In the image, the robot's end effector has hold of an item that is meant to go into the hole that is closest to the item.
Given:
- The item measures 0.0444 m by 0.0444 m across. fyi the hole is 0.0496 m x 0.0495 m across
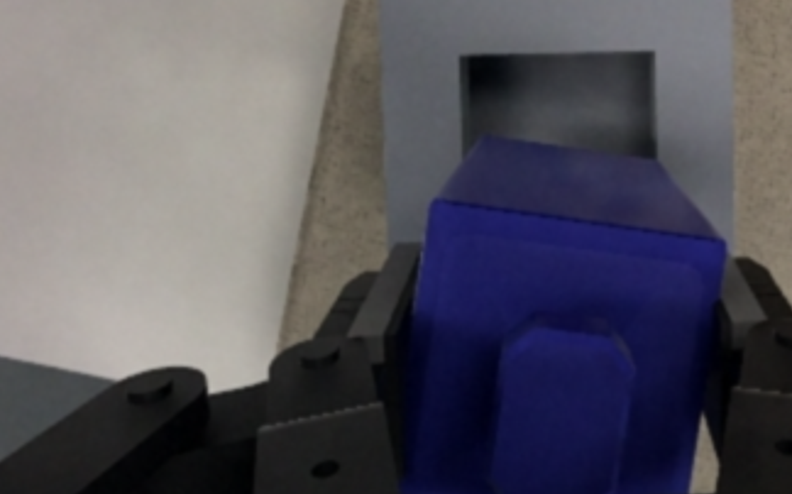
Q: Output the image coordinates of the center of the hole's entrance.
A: (559, 150)
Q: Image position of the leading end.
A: (557, 237)
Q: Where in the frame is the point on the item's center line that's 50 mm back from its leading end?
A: (558, 306)
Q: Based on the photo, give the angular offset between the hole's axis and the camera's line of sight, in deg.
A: 10 degrees
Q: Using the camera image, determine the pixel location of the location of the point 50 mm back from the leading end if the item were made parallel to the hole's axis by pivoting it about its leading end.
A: (549, 313)
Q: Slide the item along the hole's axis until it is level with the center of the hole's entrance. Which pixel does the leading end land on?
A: (558, 227)
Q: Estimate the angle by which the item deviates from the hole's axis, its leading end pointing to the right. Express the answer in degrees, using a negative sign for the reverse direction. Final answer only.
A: -2
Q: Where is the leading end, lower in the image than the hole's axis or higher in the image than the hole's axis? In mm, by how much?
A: Lower, 19.7 mm
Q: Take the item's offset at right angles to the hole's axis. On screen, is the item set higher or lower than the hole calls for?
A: lower
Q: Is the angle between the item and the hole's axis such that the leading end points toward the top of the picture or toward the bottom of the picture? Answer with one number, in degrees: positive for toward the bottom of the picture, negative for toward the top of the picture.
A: 1
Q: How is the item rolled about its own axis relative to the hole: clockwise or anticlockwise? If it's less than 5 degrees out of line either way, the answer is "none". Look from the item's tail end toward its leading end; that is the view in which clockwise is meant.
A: Clockwise
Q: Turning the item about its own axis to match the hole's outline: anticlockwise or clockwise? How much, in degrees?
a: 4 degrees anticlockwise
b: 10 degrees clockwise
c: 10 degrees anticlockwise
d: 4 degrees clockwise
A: c
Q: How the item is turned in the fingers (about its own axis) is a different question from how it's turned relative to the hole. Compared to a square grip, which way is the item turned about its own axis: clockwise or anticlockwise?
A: Clockwise
